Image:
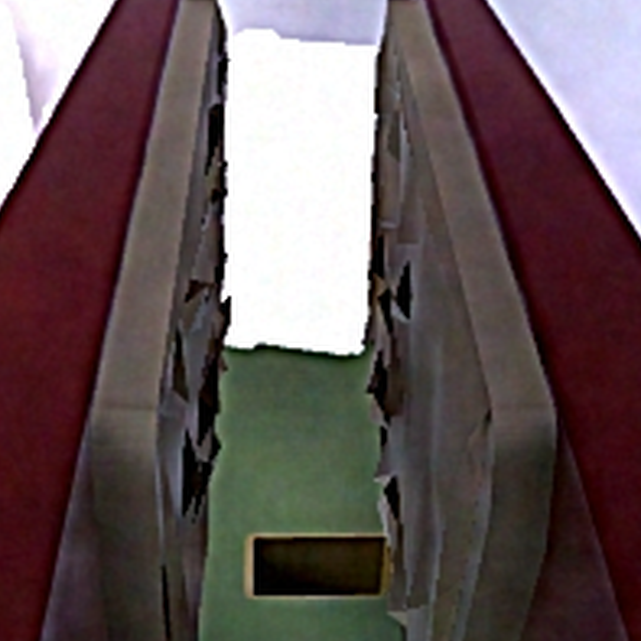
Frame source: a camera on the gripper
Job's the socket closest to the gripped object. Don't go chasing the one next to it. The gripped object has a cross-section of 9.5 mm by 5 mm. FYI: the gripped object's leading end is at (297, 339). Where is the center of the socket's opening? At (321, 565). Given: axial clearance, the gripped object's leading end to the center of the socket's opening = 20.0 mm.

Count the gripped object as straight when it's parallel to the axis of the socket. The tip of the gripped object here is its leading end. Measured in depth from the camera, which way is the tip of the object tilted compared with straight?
Toward the camera
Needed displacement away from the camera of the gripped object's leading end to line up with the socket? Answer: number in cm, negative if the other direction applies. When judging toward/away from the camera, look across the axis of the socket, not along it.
-0.32
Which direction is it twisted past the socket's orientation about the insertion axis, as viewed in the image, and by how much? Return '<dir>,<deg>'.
clockwise,17
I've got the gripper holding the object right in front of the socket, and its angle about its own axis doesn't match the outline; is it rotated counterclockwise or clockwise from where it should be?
It's rotated 17° clockwise from where it should be.
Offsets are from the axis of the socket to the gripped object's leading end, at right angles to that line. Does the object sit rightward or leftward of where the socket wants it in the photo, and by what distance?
Leftward, 2.4 mm
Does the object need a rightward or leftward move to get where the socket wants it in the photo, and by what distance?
Rightward, 2.4 mm
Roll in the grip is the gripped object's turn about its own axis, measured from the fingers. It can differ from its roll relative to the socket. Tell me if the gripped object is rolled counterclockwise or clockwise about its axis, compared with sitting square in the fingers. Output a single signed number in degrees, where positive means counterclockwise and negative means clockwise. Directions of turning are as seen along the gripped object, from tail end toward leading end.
-16
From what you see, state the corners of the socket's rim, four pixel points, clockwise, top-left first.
(252, 537), (387, 535), (393, 593), (251, 595)
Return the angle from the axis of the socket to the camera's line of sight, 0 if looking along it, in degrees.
40
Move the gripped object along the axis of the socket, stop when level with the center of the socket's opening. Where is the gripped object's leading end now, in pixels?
(291, 534)
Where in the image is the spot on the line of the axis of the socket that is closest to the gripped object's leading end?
(332, 371)
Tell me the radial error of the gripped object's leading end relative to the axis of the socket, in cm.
0.39
